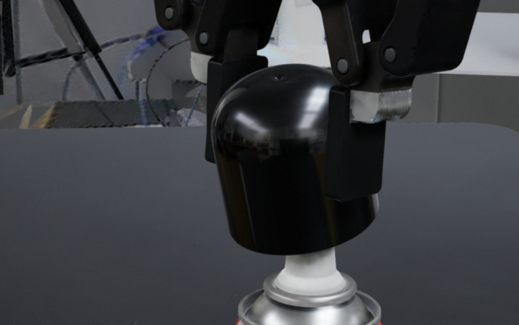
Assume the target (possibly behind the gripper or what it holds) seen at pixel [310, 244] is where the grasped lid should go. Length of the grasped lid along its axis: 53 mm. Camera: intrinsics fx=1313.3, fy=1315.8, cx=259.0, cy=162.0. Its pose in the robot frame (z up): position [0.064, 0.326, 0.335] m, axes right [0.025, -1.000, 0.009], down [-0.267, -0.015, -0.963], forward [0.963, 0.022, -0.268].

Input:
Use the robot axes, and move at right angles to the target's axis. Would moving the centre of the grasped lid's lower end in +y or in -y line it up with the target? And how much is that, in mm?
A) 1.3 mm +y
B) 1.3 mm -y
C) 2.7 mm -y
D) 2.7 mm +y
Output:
C

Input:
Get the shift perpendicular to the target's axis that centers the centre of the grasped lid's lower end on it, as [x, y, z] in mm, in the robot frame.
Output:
[-3.3, -2.7, 0.0]

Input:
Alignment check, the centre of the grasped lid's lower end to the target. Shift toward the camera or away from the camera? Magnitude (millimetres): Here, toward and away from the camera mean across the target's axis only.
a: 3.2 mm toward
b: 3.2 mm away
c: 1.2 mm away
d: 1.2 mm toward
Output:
a

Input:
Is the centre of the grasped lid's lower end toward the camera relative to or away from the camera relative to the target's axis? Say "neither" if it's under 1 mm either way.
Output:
away

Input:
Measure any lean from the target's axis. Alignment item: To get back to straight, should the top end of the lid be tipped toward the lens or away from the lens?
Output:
The top end should be tipped 11° away from the lens.

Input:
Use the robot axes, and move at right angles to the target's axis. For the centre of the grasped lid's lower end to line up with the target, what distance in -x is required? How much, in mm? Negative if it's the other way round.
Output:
3.3

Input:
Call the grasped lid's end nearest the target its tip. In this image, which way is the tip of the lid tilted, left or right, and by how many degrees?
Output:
Right, 10 degrees

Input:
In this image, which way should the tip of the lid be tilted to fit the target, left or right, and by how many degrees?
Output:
Left, 10 degrees

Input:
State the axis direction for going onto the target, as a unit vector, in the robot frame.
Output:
[0.00, 0.00, -1.00]
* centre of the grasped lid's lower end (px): (303, 215)
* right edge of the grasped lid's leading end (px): (378, 205)
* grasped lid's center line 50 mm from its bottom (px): (279, 84)
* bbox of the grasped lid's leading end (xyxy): [228, 179, 378, 255]
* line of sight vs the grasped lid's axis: 61°
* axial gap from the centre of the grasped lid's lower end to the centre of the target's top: 9.5 mm
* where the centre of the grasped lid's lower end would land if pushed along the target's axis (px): (302, 241)
